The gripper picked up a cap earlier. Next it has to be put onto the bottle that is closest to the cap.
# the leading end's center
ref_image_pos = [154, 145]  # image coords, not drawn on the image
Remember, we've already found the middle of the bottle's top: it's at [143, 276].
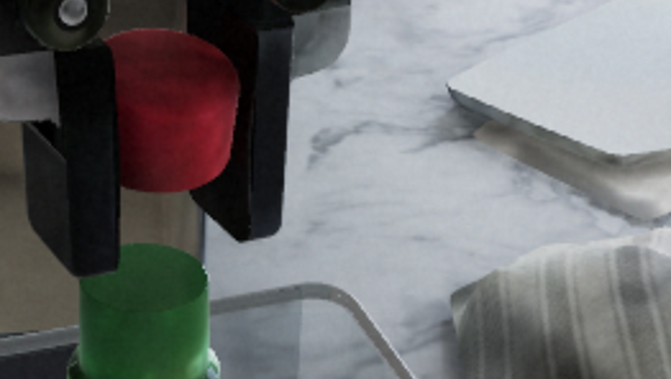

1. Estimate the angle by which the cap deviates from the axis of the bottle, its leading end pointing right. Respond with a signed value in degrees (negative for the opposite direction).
-3.5

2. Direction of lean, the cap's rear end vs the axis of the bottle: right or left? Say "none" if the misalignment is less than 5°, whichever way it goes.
none

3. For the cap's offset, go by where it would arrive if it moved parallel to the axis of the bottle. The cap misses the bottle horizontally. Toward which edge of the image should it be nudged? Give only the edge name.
left

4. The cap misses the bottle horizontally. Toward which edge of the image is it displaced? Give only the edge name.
right

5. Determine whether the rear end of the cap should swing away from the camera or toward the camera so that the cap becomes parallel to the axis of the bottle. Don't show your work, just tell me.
Away

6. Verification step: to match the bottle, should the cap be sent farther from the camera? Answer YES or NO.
NO

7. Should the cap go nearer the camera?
Yes
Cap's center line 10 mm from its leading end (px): [158, 92]
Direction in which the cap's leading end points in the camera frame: [-0.16, 0.67, 0.72]
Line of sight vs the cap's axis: 52.9°
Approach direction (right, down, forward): [-0.09, 0.79, 0.61]
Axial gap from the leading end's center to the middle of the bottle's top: 22.2 mm
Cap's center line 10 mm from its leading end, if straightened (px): [154, 86]
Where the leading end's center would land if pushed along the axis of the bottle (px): [153, 265]
